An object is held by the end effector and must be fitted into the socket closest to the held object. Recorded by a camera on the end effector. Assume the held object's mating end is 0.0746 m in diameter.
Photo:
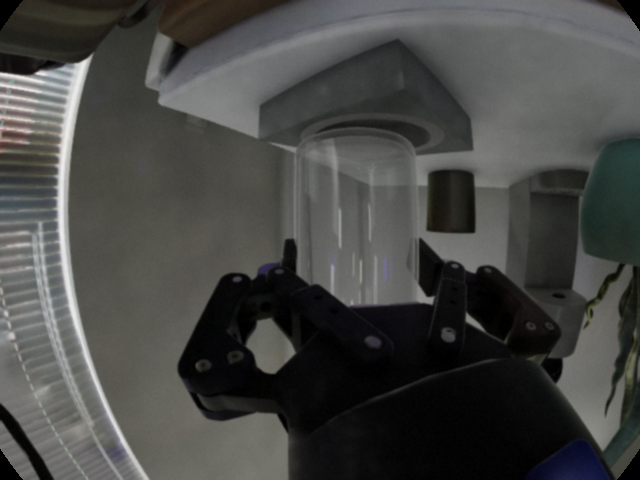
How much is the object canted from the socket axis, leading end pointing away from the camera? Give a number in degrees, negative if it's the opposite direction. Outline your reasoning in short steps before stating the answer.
If it were straight, the object would be seen about 75° from end-on
It's seen about 71° from end-on
Its back end leans 75 - 71 = 4° closer to the camera, so its leading end points farther from the camera
Answer: 4

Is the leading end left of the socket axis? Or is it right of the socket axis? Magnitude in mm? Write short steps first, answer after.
Leading end at x=354, y=146, socket at x=372, y=139
Gap along the axis ≈ 6.6 mm
Pushed straight in, it lands at x=354, y=136
Its miss has a component of 18.0 px left
Scale that way ≈ 1.56 px/mm
Offset = 18.0 / 1.56 = 11.5 mm
Answer: Left, 11.5 mm
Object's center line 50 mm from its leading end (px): x=356, y=226
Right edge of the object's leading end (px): x=409, y=146
